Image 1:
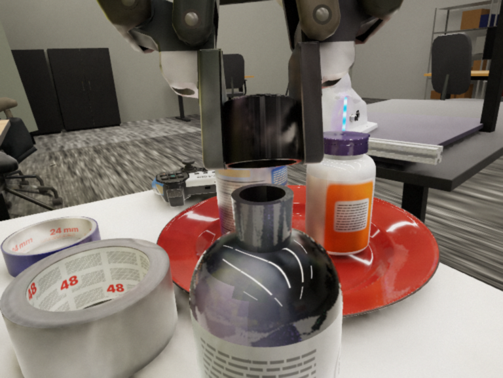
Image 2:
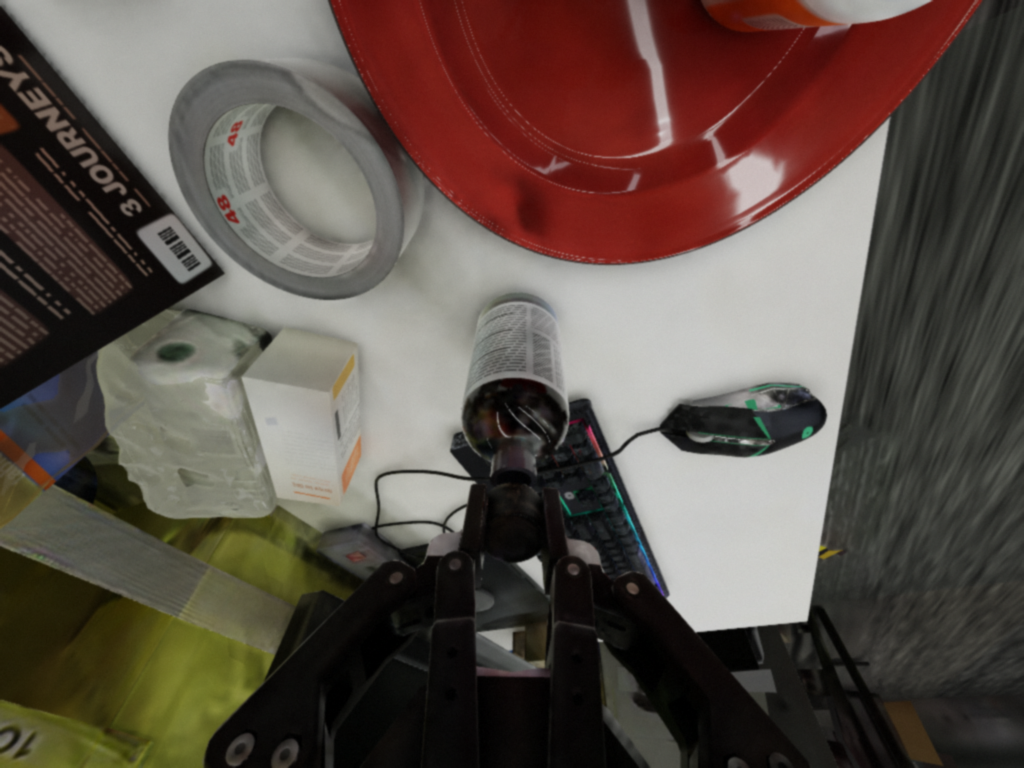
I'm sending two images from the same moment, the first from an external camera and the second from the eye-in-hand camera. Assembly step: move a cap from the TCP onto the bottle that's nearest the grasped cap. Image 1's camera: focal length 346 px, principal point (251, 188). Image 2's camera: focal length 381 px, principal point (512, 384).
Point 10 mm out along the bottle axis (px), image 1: (261, 166)
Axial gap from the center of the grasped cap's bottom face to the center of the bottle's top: 12 mm
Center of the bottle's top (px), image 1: (262, 193)
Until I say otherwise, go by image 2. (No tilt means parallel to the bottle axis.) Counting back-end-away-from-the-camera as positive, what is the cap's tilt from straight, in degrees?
-21.4 degrees
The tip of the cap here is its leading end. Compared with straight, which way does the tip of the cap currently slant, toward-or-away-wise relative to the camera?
Away from the camera
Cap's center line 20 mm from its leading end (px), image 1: (258, 105)
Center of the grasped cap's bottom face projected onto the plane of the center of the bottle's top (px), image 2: (513, 484)
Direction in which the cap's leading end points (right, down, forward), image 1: [0.06, 1.00, -0.03]
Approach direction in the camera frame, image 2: [0.03, -0.66, 0.75]
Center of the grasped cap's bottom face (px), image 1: (262, 164)
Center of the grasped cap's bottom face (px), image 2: (512, 506)
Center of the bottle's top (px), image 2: (513, 480)
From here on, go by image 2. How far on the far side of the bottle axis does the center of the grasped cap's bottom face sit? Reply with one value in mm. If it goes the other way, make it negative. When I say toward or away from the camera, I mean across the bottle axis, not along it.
+3
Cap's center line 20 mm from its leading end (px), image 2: (512, 539)
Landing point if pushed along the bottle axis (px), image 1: (263, 196)
